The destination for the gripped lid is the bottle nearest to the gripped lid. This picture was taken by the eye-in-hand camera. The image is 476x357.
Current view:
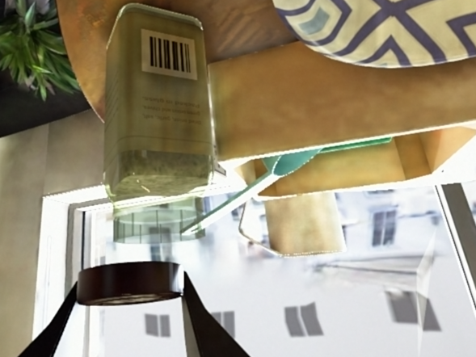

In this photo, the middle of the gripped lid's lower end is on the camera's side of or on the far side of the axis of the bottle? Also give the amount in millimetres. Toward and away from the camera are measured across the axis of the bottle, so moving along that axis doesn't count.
Can't tell exactly from this view: probably between 2 mm to the camera's side and 14 mm to the far side. I'd look again from closer, or from another side.

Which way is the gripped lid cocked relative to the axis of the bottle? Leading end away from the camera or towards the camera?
away

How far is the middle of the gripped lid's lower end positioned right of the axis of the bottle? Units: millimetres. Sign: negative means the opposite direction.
-12

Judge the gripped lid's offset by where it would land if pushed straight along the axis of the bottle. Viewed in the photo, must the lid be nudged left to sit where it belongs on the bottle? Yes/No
No
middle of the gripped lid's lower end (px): [131, 270]
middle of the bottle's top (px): [159, 239]
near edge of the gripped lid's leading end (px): [129, 261]
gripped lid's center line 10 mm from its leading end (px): [131, 295]
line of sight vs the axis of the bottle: 84°

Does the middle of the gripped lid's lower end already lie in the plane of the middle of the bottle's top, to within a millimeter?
no
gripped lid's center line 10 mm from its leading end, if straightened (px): [131, 295]
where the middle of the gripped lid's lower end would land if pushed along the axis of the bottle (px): [131, 243]
